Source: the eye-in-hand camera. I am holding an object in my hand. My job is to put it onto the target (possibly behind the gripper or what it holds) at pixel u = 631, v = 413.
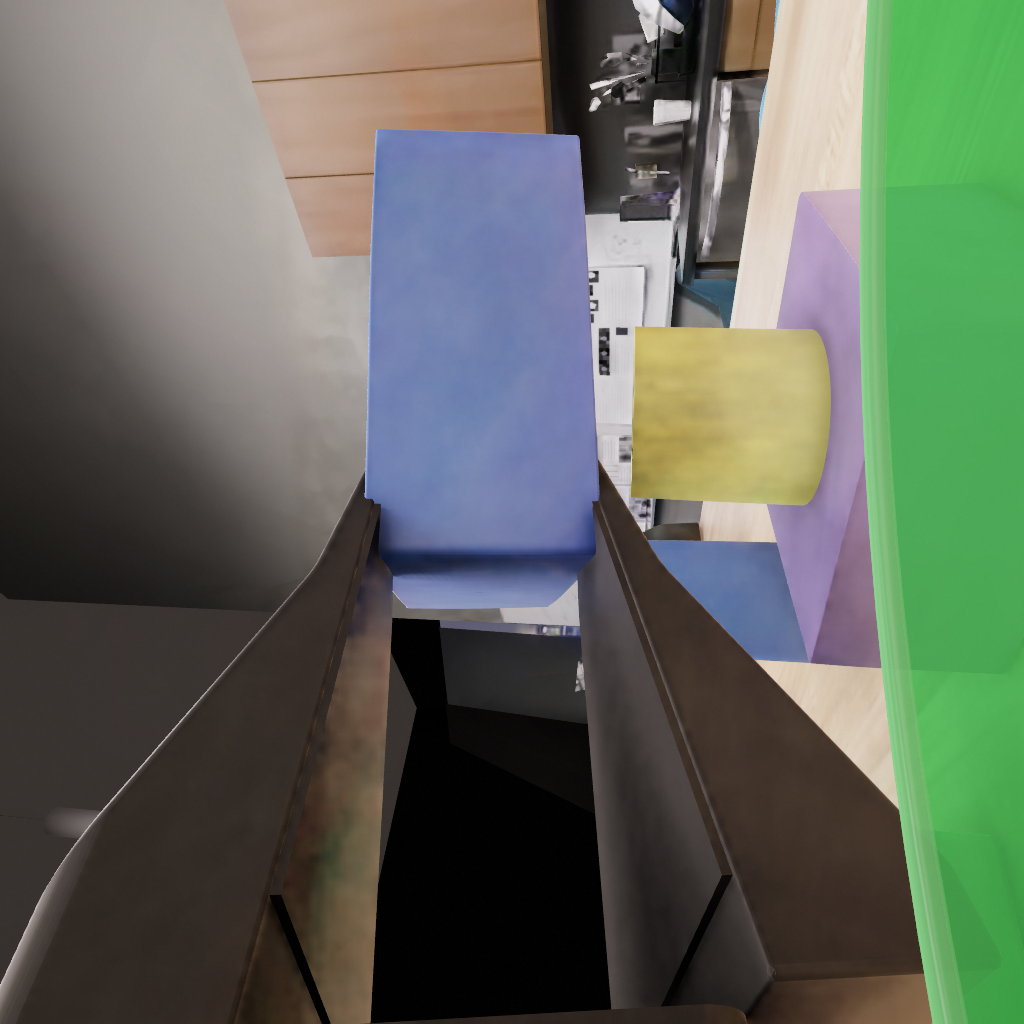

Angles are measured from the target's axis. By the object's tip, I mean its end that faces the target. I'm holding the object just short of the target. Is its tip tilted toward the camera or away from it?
Away from the camera.
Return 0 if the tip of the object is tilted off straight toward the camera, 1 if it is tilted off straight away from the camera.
1
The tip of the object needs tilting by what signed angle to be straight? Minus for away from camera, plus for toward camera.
+12.9°
